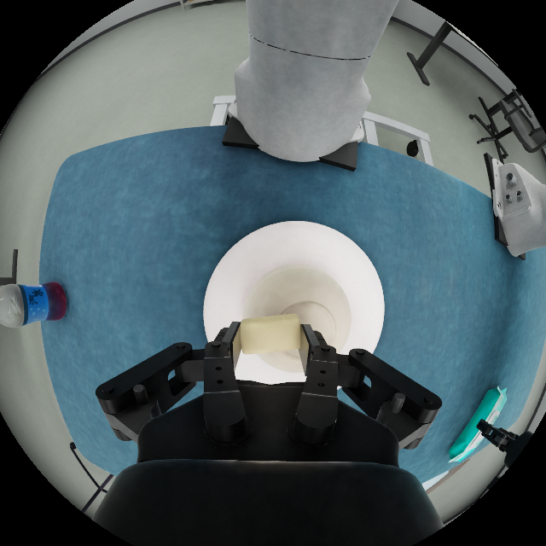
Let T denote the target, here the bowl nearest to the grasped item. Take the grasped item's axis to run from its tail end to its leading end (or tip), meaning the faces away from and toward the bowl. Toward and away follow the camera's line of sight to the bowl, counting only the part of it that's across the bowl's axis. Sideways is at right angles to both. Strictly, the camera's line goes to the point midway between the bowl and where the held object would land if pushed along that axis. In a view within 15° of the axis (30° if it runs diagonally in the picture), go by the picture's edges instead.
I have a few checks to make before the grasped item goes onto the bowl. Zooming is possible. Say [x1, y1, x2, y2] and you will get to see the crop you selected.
[140, 180, 390, 430]
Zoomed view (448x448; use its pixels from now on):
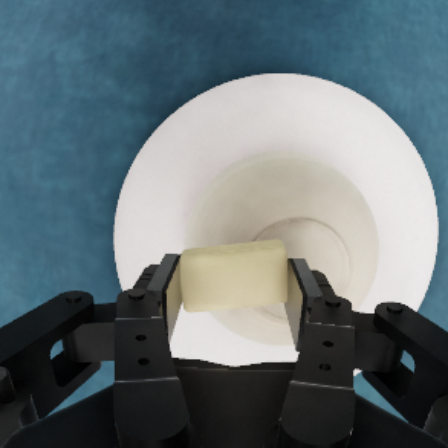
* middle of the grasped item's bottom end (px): (233, 270)
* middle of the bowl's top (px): (297, 271)
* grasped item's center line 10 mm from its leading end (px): (233, 278)
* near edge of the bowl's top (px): (279, 221)
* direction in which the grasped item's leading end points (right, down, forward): [-0.01, -0.06, 1.00]
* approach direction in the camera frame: [-0.02, 0.01, 1.00]
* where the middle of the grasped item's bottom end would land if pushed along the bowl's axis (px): (233, 265)
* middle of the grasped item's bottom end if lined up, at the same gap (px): (300, 277)

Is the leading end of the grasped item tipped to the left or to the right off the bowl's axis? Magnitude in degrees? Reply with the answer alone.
2° right

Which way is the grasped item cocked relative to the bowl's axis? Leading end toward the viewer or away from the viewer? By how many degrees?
4° toward

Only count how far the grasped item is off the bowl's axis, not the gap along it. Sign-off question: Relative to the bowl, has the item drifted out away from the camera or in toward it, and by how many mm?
In toward the camera, 13 mm

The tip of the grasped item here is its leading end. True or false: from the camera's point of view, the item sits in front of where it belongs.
True

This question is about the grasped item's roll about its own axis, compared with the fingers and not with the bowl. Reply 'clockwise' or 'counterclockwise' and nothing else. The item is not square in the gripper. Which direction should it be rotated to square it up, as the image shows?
clockwise

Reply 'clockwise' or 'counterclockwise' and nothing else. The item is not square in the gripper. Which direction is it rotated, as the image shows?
counterclockwise
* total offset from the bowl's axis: 0.029 m
